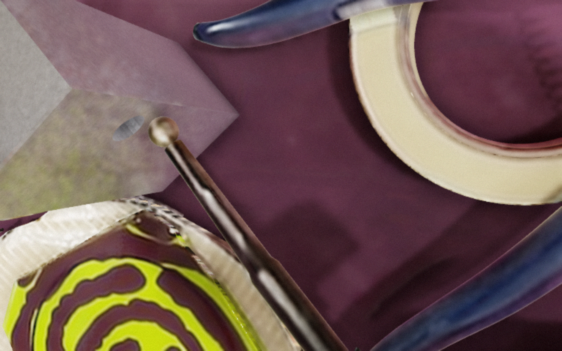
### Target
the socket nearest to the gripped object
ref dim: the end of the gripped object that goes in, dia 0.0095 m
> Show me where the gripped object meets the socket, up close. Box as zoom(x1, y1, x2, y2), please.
zoom(70, 40, 230, 200)
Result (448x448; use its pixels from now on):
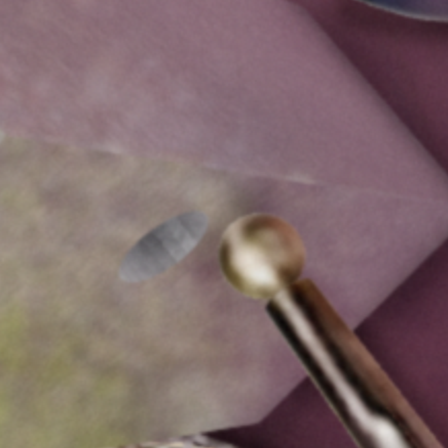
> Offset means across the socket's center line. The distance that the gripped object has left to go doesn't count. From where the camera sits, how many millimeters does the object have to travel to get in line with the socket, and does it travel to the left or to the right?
7.7 mm, to the left
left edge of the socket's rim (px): [121, 279]
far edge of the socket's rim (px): [178, 262]
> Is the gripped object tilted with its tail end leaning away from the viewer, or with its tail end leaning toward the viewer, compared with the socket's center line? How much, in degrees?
3 degrees away
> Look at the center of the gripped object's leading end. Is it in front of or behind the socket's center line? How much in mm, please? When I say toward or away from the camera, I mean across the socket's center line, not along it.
6.6 mm behind
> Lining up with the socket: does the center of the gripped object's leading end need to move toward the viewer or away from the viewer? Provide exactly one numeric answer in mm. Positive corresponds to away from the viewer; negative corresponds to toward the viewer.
-6.6
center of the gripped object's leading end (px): [236, 222]
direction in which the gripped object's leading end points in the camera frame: [-0.61, -0.79, 0.10]
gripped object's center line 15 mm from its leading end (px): [316, 327]
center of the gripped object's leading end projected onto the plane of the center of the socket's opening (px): [236, 222]
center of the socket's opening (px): [164, 247]
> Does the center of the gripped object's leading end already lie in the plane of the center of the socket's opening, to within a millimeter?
yes
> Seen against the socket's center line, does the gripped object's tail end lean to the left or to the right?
left
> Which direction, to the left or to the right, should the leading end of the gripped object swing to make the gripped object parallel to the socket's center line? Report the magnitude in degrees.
2 degrees left
